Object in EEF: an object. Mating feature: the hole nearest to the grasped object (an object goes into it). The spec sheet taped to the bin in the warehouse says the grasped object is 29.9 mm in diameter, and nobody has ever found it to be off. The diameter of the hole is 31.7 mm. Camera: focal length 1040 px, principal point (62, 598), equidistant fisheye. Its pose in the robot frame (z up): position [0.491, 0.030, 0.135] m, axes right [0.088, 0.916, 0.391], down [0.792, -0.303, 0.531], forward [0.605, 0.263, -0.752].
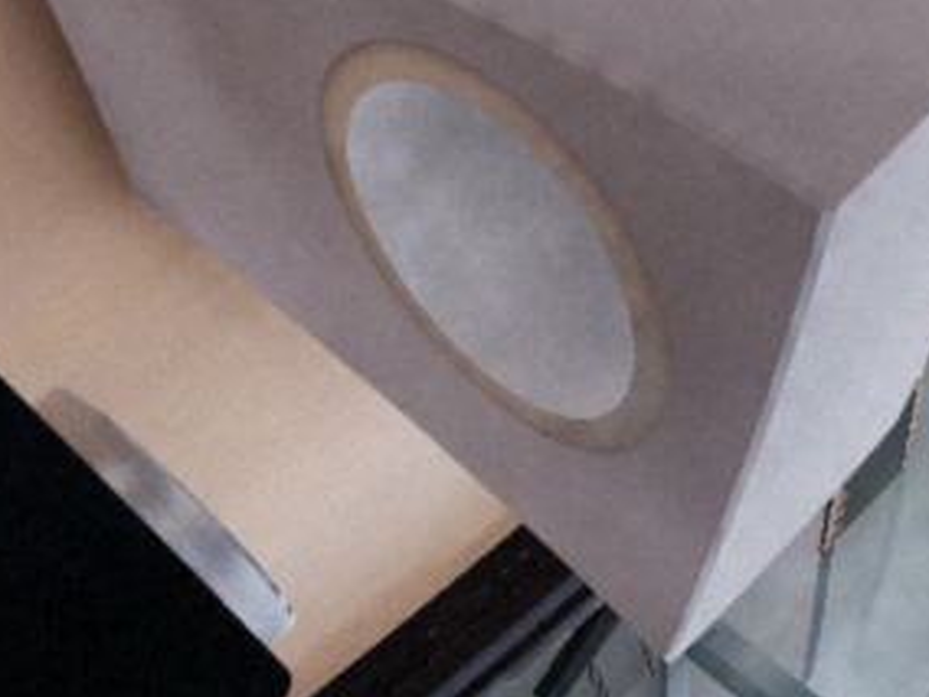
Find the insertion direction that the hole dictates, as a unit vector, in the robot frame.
[-0.43, 0.90, 0.00]
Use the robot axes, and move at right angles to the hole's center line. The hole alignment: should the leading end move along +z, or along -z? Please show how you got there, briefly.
Move down in the image ≈ -0.5 mm, along [0.68, 0.33, 0.65]
Move farther from the camera ≈ -15.8 mm, along [0.59, 0.28, -0.76]
z: -0.5 × 0.65 + -15.8 × -0.76 = 11.7 mm
Answer: +z
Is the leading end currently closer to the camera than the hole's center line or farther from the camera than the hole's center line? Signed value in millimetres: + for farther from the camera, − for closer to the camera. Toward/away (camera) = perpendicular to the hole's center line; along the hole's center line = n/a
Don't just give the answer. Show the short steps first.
Leading end at (174, 504), hole at (481, 256)
Gap along the axis ≈ 30.3 mm
Pushed straight in, it lands at (424, 309)
Its miss has a component of 77.2 px farther from the camera
Scale that way ≈ 4.9 px/mm
Offset = 77.2 / 4.9 = 15.8 mm
Answer: +15.8
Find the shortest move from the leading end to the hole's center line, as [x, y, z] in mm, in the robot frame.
[-9.6, -4.6, 11.6]
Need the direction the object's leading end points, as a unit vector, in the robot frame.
[-0.52, 0.85, -0.08]
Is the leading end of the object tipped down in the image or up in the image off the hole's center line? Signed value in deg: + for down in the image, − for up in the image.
-8
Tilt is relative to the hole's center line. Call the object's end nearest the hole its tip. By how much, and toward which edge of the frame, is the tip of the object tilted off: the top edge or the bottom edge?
8° toward the top edge
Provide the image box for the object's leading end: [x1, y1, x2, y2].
[53, 383, 296, 622]
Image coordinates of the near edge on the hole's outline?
(566, 189)
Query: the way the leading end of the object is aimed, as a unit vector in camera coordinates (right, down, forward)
[0.70, -0.71, -0.03]
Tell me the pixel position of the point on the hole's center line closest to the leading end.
(189, 483)
